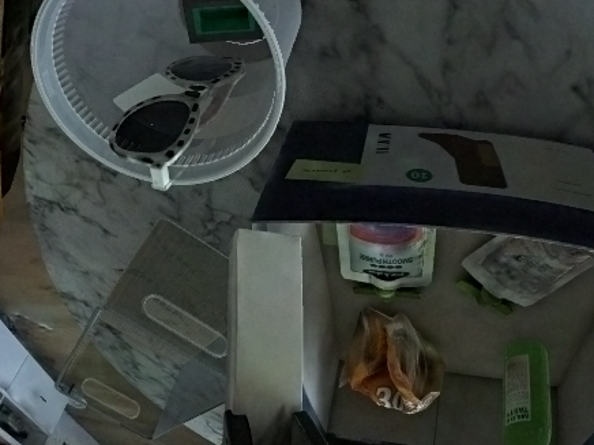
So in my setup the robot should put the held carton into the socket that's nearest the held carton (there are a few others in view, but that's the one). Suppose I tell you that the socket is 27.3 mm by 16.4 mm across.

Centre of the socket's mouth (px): [224, 19]
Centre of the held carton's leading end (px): [264, 238]
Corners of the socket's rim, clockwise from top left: [197, 10], [249, 6], [250, 29], [201, 32]
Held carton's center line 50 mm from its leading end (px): [264, 360]
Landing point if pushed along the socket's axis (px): [242, 31]
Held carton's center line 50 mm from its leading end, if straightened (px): [271, 358]
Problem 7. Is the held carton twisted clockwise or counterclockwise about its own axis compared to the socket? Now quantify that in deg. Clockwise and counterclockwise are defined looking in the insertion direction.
Clockwise, 16°
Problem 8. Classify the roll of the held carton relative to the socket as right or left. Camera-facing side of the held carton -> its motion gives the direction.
Right
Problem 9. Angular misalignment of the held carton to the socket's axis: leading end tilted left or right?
Right
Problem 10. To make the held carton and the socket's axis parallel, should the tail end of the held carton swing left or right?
Right
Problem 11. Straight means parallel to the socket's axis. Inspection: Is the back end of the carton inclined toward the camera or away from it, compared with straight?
The back end is inclined 3° away from the camera.
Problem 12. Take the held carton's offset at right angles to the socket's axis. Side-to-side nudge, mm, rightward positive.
-9 mm
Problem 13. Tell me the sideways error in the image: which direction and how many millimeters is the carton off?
Right, 9 mm
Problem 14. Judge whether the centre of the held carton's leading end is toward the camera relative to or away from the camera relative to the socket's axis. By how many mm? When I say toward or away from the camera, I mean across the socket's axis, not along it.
Away, 10 mm
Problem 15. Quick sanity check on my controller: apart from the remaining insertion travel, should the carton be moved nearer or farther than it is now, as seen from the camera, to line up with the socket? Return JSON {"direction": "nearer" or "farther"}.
{"direction": "nearer"}
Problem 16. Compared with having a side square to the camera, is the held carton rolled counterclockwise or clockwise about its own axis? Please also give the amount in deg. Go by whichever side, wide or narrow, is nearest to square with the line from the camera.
Clockwise, 17°
